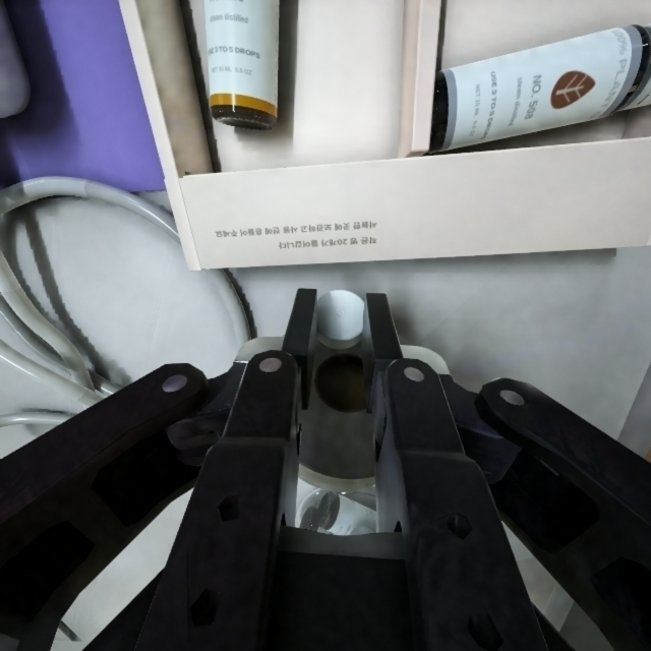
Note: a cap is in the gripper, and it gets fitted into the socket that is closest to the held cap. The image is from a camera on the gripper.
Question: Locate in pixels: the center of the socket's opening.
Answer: (346, 381)
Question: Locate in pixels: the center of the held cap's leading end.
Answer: (339, 324)
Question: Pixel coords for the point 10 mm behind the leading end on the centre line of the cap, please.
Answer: (340, 313)
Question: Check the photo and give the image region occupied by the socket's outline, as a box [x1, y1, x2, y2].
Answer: [317, 355, 376, 409]
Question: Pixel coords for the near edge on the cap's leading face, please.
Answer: (334, 348)
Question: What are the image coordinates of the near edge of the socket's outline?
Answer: (341, 409)
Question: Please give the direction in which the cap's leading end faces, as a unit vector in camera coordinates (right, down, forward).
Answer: [0.00, 0.39, 0.92]
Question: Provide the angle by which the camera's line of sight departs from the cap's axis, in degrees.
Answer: 24°
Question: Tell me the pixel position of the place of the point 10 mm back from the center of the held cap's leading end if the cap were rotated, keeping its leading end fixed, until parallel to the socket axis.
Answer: (341, 308)
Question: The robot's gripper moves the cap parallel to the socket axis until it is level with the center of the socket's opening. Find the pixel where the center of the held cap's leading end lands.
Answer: (336, 343)
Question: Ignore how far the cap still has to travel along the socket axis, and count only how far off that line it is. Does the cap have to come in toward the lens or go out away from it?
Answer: in
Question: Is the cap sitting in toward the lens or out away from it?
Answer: out
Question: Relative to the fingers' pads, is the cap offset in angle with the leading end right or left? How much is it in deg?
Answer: Left, 1°
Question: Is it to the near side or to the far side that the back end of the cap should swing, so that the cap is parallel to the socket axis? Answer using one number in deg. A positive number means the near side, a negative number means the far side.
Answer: -15
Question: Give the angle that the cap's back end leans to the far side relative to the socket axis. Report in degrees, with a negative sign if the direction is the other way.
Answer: -15
